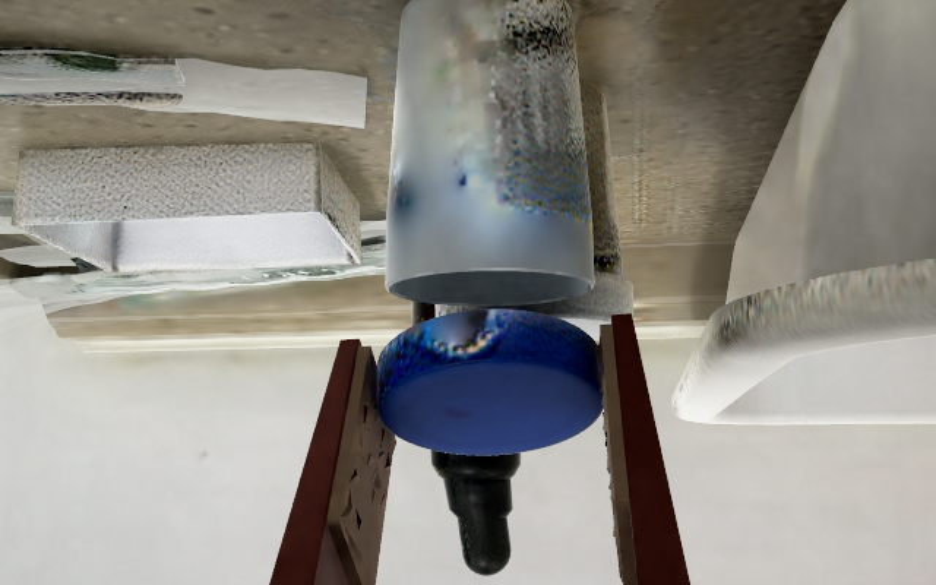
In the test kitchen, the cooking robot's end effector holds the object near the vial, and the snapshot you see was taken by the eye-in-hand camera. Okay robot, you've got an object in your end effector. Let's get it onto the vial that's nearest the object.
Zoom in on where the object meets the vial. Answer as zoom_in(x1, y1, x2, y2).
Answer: zoom_in(270, 140, 700, 570)
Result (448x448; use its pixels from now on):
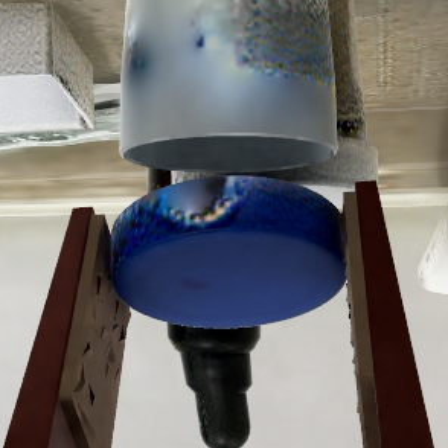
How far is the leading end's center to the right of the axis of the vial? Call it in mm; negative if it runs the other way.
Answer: -0.3
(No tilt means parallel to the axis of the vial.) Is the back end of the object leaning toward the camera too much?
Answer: Yes
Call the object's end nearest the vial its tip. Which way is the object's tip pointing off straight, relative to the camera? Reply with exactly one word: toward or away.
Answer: away
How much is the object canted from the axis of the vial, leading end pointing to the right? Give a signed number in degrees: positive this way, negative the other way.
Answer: -2
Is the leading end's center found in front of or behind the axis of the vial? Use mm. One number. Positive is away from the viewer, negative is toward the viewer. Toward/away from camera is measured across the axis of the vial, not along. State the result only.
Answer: 7.5
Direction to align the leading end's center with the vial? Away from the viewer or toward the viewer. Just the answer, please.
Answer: toward
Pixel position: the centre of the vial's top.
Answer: x=228, y=155
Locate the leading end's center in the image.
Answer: x=227, y=234
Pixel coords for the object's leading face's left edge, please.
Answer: x=111, y=238
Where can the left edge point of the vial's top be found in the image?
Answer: x=118, y=157
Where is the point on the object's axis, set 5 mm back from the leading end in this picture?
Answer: x=229, y=260
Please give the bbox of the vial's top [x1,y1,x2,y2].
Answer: [120, 135, 337, 172]
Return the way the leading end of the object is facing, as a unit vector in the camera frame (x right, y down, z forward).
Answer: [-0.03, -0.85, 0.52]
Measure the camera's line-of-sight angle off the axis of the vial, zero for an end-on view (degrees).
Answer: 80
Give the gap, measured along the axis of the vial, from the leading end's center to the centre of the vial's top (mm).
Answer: 12.4
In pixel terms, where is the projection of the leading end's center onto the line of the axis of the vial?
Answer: x=229, y=229
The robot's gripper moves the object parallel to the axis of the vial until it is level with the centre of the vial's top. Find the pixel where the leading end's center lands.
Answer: x=227, y=163
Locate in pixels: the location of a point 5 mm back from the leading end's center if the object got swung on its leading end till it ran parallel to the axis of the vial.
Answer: x=228, y=263
